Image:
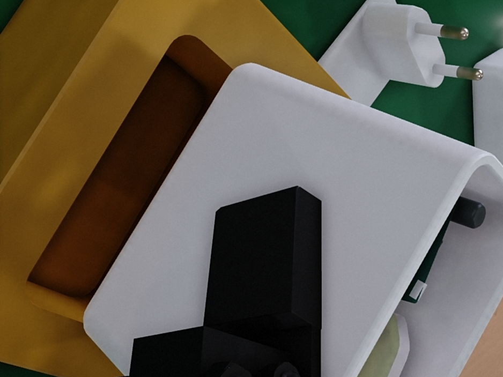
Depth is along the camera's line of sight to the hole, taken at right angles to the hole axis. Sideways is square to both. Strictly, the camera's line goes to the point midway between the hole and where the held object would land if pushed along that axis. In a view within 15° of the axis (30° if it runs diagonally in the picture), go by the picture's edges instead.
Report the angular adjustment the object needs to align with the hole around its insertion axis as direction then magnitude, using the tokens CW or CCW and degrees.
CW 4
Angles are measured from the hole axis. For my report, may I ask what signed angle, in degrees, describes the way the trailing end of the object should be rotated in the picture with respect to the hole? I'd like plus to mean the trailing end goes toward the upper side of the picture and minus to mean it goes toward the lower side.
+7°
